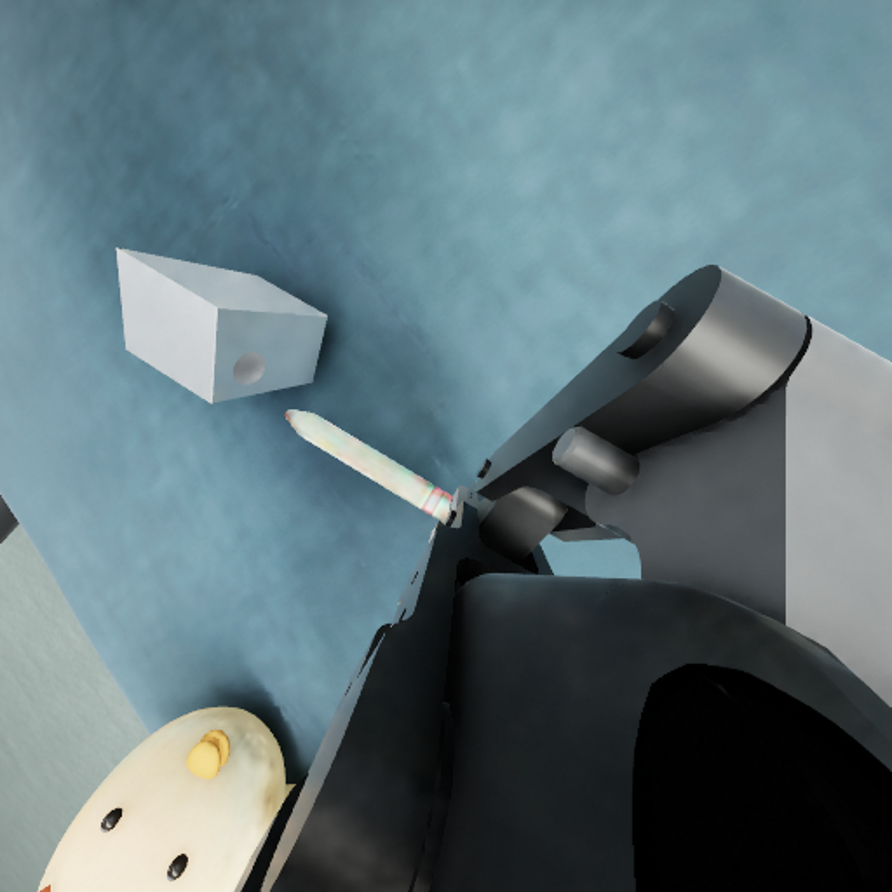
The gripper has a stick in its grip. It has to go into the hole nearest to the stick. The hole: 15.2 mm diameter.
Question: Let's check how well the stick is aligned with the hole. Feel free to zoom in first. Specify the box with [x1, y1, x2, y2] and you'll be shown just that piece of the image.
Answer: [200, 320, 380, 500]
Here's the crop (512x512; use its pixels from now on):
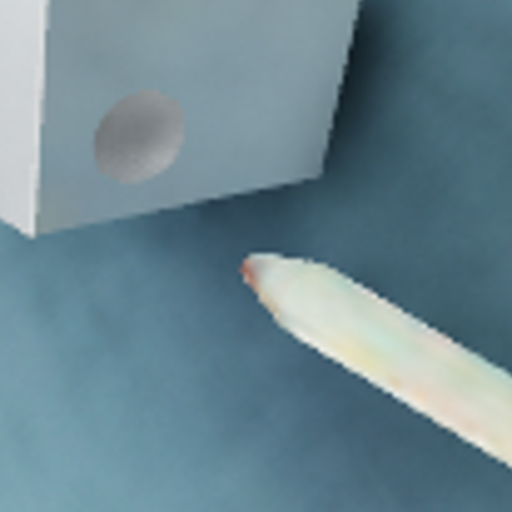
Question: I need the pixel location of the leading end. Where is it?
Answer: [250, 263]
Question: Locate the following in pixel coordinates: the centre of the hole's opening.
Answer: [141, 137]
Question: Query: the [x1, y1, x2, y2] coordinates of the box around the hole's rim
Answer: [93, 90, 185, 182]
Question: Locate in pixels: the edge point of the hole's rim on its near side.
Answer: [105, 113]
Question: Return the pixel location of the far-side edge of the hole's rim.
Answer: [173, 159]
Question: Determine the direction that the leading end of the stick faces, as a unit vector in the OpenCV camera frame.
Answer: [-0.86, -0.50, 0.08]
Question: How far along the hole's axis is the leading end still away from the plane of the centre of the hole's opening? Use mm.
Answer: 21.1 mm
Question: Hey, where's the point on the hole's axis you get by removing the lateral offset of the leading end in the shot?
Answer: [252, 205]
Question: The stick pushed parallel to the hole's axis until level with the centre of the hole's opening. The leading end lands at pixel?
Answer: [145, 198]
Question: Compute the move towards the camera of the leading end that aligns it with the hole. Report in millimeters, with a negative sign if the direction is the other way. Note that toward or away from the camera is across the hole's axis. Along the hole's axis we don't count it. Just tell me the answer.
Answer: 8.0
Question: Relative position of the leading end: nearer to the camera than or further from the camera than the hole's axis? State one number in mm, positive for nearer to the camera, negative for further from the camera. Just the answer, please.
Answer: -8.0
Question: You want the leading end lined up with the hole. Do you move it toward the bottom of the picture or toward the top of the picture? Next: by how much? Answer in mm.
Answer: Up, 7.6 mm
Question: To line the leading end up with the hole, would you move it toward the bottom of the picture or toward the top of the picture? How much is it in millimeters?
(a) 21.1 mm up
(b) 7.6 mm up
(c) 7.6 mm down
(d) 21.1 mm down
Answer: b
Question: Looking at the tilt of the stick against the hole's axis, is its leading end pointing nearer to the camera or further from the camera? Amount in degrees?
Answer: Nearer, 1 deg
